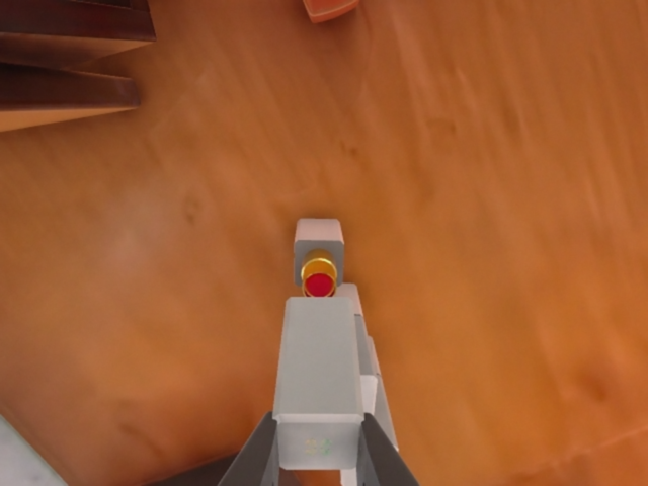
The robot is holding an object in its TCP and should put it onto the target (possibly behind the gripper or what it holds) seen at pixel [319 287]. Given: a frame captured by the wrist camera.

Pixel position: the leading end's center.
[319, 322]

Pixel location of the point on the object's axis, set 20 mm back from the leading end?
[319, 369]

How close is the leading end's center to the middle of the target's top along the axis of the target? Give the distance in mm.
22 mm

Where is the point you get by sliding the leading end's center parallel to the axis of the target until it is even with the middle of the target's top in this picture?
[319, 292]

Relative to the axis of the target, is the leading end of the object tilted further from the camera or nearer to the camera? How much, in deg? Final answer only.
12° nearer

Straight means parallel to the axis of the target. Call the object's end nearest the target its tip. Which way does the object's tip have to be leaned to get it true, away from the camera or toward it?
Away

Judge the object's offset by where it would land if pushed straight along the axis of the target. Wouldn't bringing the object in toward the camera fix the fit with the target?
Yes

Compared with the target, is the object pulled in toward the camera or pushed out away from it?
Pushed out
